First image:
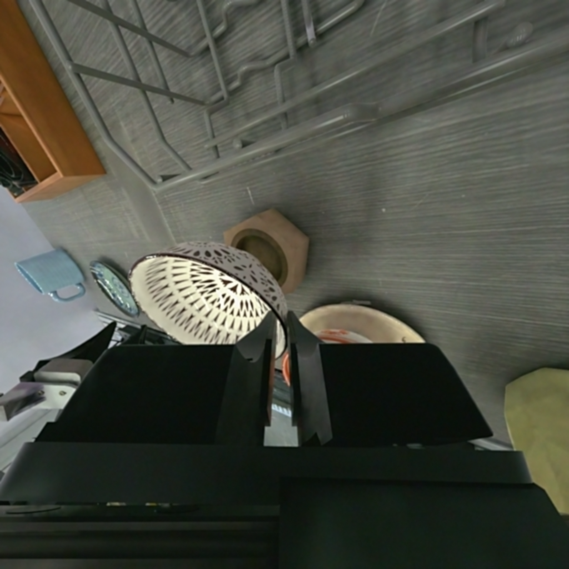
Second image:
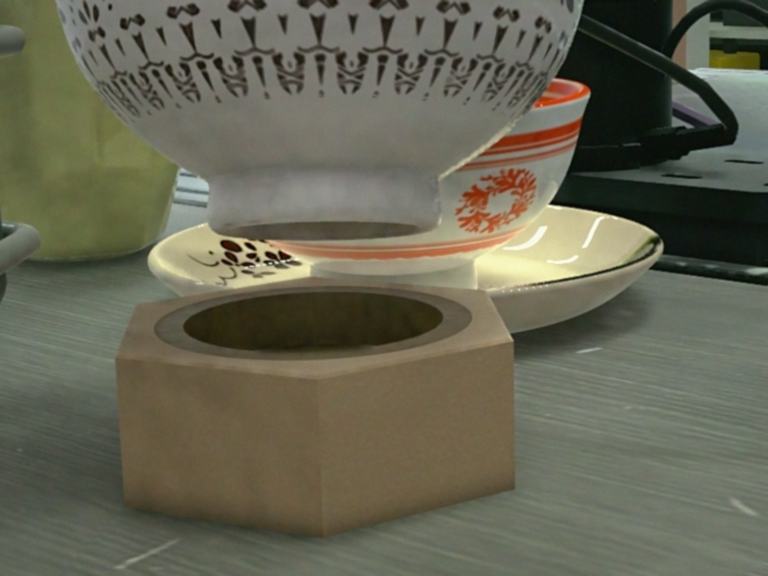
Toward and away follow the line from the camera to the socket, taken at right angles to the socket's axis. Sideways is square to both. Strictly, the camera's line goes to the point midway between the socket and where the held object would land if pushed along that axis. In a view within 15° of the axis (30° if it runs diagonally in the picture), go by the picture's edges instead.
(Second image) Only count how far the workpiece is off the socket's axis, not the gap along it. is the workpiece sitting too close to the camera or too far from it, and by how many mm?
too close to the camera, 2.7 mm
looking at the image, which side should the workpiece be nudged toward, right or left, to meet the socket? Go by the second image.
left
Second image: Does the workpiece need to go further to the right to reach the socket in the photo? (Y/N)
N
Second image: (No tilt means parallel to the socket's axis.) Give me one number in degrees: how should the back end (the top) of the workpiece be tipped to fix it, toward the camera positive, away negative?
+15°
